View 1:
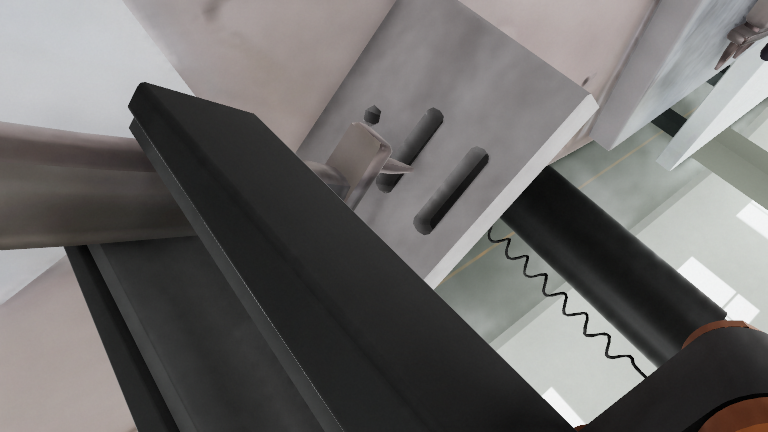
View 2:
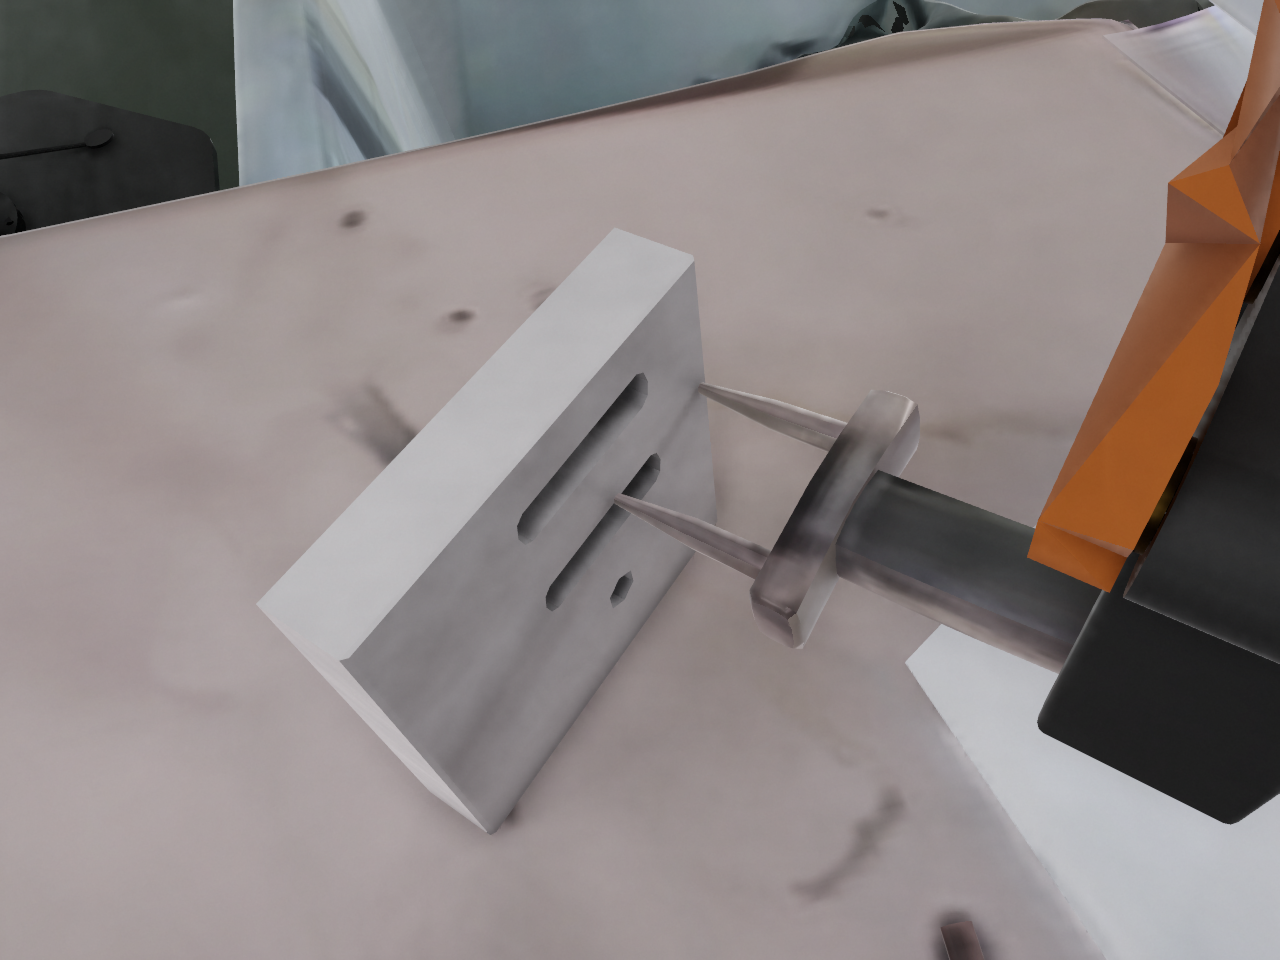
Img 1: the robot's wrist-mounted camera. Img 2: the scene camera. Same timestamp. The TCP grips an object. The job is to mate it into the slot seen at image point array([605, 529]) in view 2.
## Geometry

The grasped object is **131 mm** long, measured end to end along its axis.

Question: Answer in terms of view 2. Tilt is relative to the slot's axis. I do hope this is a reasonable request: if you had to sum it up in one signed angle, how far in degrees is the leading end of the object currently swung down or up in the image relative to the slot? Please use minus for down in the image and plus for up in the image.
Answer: -2.6°
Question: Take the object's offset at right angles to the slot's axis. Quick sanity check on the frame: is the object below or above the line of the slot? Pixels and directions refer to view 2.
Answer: Above
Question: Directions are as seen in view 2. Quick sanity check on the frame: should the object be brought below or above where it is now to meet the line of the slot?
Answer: Below
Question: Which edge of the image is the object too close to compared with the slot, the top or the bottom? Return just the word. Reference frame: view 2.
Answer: top
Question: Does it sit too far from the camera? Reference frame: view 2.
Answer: Yes.
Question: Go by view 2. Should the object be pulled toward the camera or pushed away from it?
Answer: pulled
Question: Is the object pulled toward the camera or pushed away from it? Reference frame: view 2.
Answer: pushed
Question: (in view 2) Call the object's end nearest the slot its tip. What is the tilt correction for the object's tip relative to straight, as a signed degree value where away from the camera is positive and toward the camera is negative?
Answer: -4.5°
